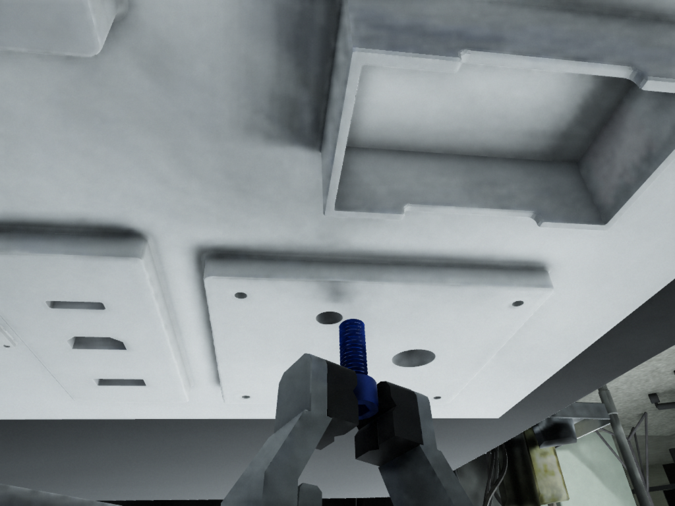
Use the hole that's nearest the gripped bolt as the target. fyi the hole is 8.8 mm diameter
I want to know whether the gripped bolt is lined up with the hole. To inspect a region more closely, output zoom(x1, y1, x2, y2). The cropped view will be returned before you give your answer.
zoom(250, 240, 450, 440)
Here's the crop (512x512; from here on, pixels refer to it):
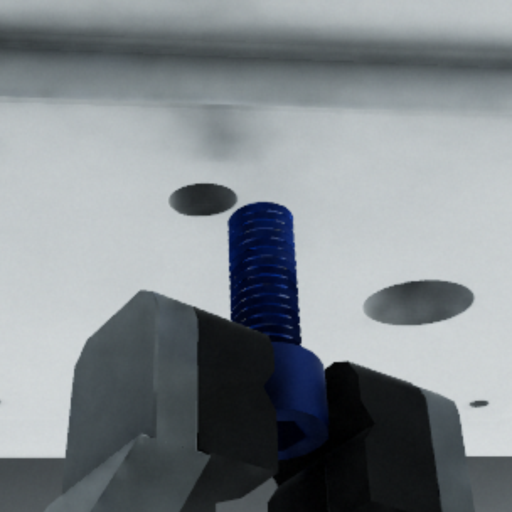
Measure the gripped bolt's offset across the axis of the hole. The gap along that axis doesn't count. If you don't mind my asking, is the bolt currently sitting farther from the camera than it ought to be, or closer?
closer
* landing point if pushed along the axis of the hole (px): [256, 167]
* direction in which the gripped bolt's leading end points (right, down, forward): [-0.02, -0.72, 0.69]
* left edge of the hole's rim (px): [168, 202]
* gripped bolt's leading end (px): [260, 219]
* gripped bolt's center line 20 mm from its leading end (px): [267, 366]
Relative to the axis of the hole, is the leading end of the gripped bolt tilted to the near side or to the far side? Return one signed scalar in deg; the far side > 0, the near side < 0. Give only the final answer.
8
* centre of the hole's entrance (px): [202, 200]
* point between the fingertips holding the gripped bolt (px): [267, 357]
